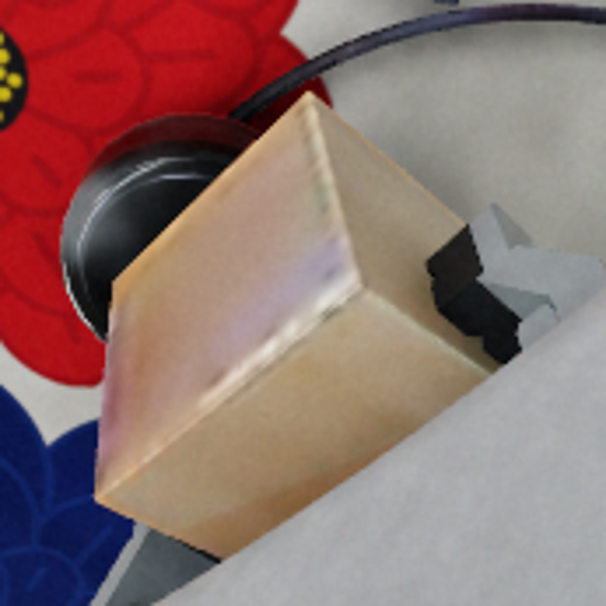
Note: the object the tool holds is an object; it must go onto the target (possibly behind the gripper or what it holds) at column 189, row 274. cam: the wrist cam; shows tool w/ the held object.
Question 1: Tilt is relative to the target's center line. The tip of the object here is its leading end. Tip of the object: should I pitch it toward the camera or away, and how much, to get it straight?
Away, 8°

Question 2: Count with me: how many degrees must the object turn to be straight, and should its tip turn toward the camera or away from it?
8 degrees, away from the camera.

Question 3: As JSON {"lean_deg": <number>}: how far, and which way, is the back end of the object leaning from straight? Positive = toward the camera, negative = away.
{"lean_deg": -8}

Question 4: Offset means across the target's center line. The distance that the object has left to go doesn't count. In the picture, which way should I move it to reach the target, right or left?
left

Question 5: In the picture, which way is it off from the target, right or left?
right

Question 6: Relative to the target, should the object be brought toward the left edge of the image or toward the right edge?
It should be brought toward the left edge.

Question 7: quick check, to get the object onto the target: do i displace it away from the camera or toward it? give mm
away from the camera, 7.3 mm

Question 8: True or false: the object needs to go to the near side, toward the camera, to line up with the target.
False

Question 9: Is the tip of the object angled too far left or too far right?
Too far left

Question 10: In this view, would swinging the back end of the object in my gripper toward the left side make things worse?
No

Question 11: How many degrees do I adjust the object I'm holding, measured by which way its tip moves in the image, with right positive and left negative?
2°
